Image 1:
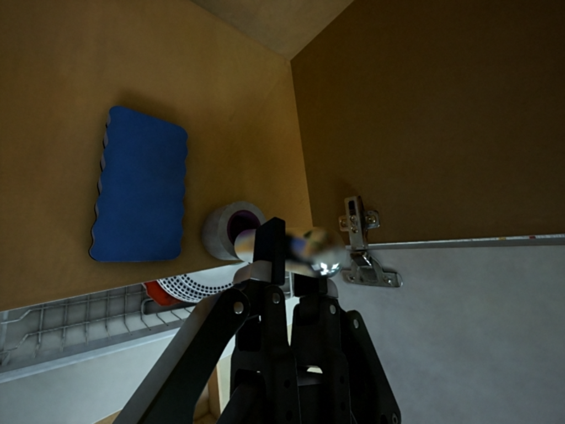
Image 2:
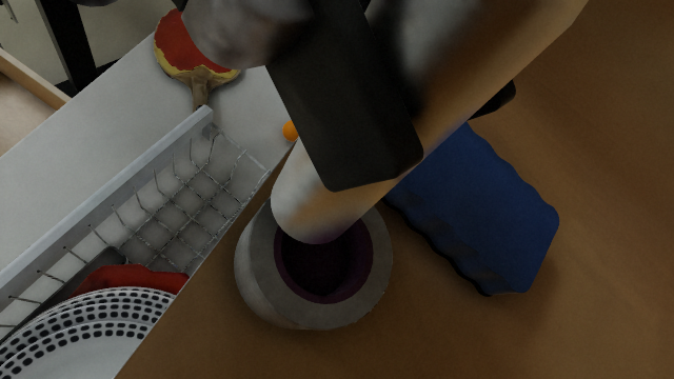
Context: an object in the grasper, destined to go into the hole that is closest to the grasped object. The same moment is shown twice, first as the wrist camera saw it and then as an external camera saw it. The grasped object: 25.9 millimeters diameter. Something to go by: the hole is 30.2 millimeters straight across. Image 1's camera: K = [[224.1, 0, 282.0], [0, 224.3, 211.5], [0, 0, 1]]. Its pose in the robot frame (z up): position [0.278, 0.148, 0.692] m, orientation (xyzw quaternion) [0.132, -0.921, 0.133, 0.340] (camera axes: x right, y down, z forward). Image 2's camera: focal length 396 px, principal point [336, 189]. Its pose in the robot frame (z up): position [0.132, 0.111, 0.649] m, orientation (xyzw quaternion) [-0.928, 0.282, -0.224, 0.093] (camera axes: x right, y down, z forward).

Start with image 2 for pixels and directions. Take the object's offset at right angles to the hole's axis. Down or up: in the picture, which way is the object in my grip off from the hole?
up

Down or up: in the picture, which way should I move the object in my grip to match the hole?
down

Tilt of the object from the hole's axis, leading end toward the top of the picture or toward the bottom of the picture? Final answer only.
down

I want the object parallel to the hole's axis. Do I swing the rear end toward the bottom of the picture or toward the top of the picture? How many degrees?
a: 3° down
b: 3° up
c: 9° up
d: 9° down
d

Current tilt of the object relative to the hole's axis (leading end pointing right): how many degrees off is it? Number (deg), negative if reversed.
0
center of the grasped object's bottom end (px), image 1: [248, 245]
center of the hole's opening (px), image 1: [245, 229]
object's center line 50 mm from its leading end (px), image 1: [283, 248]
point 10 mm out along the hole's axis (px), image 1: [251, 228]
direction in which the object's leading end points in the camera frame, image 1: [-0.57, 0.08, 0.82]
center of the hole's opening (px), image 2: [325, 249]
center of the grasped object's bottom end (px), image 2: [310, 206]
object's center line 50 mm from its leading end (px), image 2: [385, 109]
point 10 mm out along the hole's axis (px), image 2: [336, 243]
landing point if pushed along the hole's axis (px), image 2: [301, 214]
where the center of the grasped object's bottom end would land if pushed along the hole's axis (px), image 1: [242, 245]
